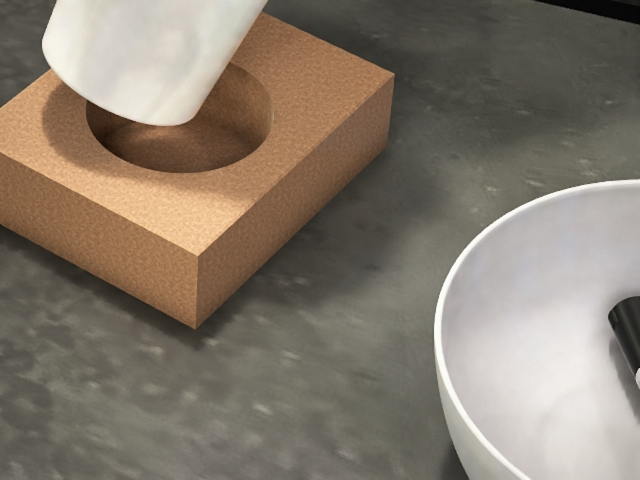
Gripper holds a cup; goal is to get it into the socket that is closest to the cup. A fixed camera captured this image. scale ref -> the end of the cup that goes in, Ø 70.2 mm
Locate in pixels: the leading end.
(118, 79)
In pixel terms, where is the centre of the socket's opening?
(180, 110)
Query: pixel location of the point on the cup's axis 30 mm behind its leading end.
(150, 14)
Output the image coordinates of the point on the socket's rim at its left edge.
(85, 108)
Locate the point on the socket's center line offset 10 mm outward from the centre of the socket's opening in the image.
(180, 90)
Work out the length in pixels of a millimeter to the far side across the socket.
1.7
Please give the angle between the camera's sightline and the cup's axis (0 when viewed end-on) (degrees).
66°
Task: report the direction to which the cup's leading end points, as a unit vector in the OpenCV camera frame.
[-0.45, 0.79, 0.43]
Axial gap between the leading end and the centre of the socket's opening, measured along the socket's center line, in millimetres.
15.8 mm
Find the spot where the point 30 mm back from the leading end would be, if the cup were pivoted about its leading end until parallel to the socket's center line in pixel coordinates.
(118, 17)
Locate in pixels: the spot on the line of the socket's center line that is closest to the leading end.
(180, 79)
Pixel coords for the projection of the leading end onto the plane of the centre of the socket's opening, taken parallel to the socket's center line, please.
(118, 110)
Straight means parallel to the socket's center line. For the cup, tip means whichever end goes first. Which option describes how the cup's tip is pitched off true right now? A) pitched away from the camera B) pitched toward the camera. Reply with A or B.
B
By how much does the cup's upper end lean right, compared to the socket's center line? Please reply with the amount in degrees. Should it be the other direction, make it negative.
24
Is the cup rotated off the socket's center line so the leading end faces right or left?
Left
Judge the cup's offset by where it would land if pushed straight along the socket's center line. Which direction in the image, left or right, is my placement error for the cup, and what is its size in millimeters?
Left, 24.1 mm
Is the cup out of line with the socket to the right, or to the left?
left
